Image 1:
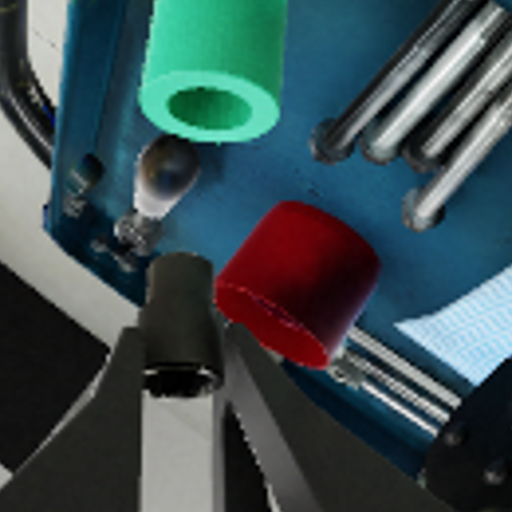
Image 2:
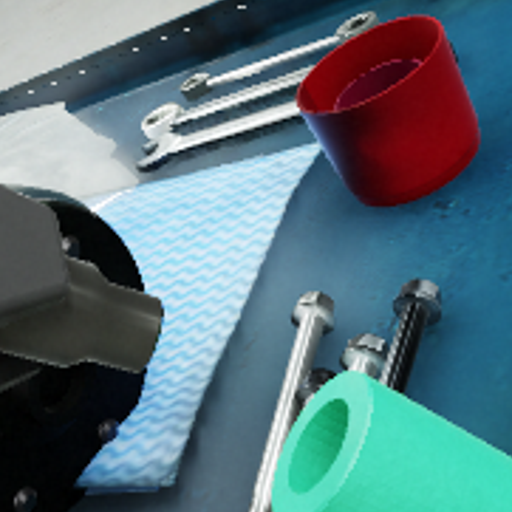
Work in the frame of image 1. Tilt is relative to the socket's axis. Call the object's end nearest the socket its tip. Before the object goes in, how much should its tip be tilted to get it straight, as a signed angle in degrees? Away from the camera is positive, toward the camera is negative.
-12°

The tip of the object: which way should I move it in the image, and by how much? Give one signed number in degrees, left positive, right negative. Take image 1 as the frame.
-5°

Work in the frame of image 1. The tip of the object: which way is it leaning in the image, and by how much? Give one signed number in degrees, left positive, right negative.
5°

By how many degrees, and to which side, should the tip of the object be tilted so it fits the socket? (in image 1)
5° to the right

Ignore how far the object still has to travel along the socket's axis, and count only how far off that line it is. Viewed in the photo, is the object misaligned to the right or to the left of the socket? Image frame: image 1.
Left

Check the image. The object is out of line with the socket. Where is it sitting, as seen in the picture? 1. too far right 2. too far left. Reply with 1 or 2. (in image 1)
2

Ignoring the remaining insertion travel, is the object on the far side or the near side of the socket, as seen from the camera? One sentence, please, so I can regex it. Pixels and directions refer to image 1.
It is on the far side.
